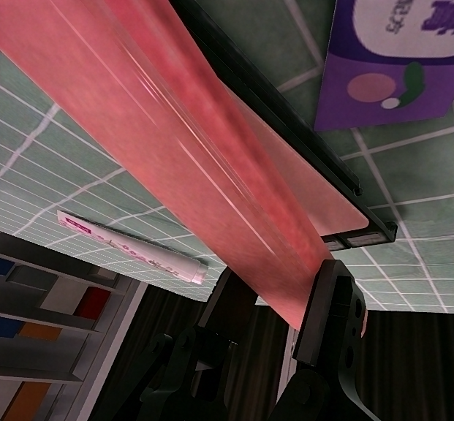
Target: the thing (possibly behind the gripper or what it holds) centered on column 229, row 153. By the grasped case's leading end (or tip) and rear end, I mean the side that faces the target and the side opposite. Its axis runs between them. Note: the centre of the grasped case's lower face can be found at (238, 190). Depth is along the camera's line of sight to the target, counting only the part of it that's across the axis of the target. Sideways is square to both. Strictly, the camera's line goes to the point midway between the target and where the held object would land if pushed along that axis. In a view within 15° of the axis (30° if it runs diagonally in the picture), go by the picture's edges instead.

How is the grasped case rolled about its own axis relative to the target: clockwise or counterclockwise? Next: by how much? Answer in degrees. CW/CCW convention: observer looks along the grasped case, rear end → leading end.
10° clockwise
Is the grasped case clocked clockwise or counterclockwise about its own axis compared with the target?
clockwise
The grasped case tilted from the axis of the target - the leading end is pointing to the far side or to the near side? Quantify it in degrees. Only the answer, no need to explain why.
3° to the far side
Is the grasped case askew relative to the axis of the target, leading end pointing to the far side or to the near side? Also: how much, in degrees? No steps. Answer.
3° to the far side
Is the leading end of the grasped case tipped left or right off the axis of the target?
right
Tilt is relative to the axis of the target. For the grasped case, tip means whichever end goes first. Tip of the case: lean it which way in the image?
Left
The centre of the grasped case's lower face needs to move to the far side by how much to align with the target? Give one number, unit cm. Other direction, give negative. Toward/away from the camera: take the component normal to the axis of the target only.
1.10
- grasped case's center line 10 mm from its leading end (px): (225, 209)
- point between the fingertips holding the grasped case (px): (286, 275)
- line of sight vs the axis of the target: 52°
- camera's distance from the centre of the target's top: 12.3 cm
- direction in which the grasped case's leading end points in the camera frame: [0.37, -0.73, 0.58]
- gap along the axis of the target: 2.38 cm
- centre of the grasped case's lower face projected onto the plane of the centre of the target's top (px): (253, 145)
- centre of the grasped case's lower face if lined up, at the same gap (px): (212, 196)
